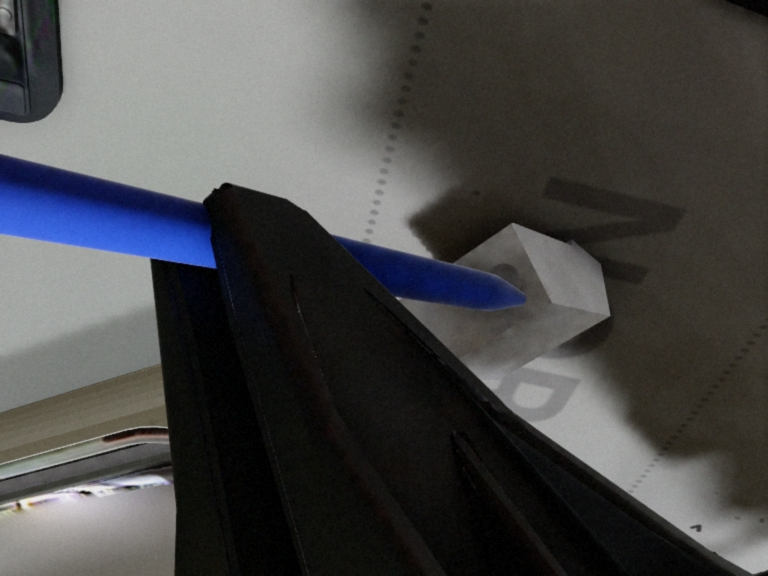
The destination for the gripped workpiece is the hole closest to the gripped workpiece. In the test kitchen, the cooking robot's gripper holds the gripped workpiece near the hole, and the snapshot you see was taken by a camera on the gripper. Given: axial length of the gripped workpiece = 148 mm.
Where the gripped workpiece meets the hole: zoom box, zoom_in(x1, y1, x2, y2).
zoom_in(420, 180, 640, 400)
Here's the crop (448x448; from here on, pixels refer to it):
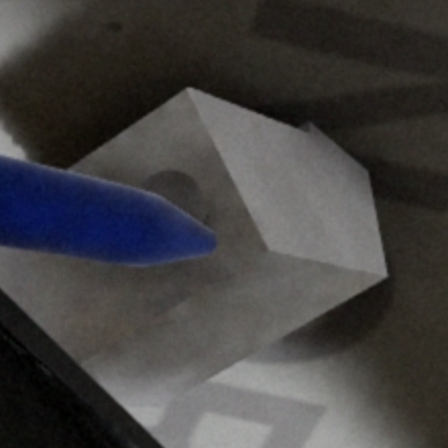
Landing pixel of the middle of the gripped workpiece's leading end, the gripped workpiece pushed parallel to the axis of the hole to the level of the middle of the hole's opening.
[235, 248]
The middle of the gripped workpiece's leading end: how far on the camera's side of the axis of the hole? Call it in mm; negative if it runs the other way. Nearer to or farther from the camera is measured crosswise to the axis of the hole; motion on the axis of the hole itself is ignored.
7.6
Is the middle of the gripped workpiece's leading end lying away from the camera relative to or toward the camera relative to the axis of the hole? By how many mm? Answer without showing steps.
toward, 7.6 mm
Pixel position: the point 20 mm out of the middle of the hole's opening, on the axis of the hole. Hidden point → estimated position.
[55, 187]
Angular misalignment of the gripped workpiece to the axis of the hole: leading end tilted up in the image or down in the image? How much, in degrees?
0°
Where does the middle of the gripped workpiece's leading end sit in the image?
[210, 243]
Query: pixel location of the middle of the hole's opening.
[166, 213]
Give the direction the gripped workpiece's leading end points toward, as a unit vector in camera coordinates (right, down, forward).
[0.59, 0.10, 0.80]
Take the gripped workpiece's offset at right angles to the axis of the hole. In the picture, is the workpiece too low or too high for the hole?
It's too low in the picture.
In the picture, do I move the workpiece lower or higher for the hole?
Move it higher in the picture.
